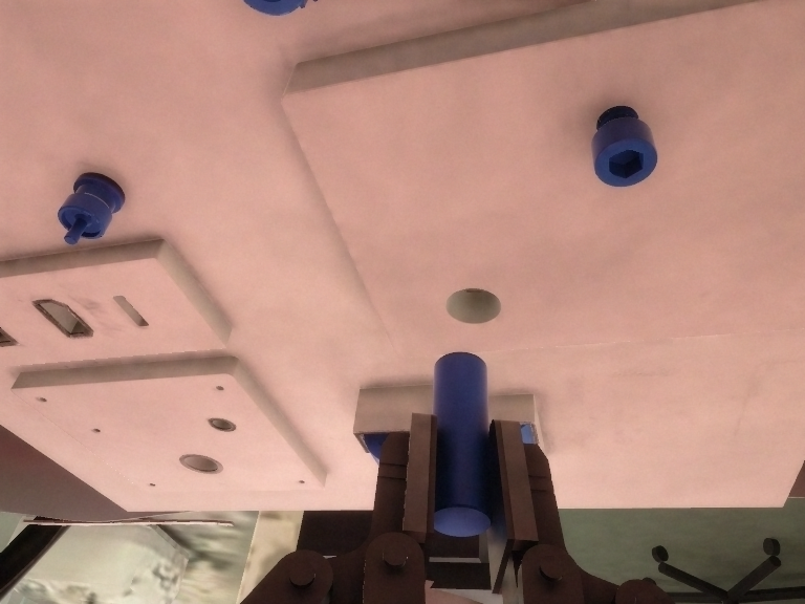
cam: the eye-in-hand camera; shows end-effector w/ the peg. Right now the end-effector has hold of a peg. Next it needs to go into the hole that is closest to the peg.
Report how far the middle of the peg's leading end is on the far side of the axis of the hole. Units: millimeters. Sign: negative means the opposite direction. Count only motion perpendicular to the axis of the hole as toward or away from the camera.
7.5
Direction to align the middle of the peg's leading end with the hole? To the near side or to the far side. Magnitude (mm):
7.5 mm to the near side
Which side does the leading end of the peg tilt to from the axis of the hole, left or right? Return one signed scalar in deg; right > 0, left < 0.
-1.9
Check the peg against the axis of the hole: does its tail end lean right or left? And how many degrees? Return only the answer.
1.9° right
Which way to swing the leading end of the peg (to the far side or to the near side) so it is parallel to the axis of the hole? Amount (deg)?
6.4° to the near side
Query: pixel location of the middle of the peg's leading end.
[460, 368]
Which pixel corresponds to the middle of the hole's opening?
[473, 306]
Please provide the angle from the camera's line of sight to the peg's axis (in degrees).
49.5
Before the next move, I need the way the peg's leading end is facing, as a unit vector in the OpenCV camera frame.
[0.07, -0.69, 0.72]
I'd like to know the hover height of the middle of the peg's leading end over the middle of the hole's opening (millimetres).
18.0
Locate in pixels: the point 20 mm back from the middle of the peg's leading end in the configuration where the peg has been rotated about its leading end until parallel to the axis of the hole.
[457, 427]
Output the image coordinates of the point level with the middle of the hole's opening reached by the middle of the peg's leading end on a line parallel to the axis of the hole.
[462, 321]
